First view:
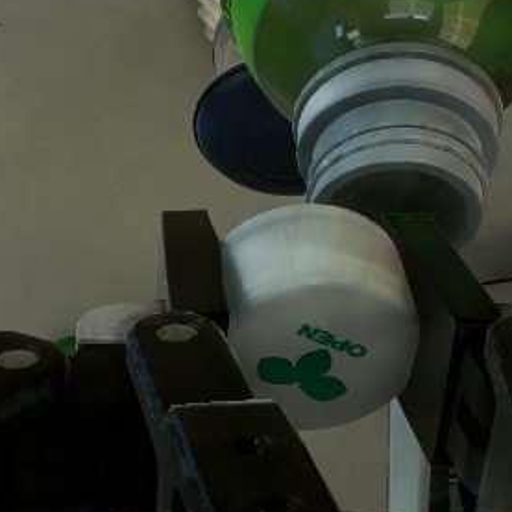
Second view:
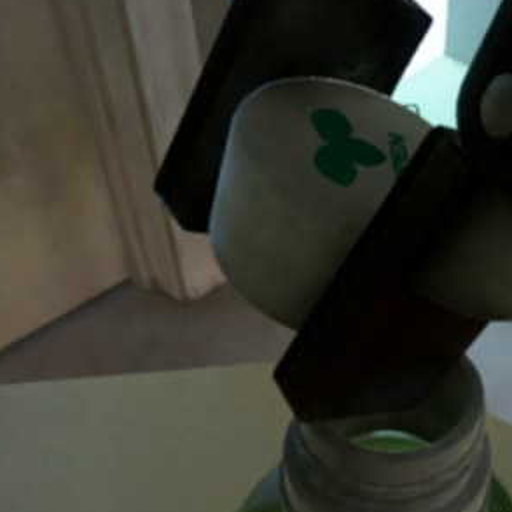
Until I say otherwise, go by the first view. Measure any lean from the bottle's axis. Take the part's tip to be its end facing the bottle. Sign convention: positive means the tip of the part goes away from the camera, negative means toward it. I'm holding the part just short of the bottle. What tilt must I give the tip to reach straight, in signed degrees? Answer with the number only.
-13

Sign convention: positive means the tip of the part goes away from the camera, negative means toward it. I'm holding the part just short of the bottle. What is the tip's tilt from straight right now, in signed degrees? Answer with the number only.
13

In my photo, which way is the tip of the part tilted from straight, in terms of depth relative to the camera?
Away from the camera

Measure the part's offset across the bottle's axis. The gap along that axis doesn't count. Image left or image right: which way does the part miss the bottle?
Image left

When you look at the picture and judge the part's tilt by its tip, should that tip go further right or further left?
The tip should go further right.
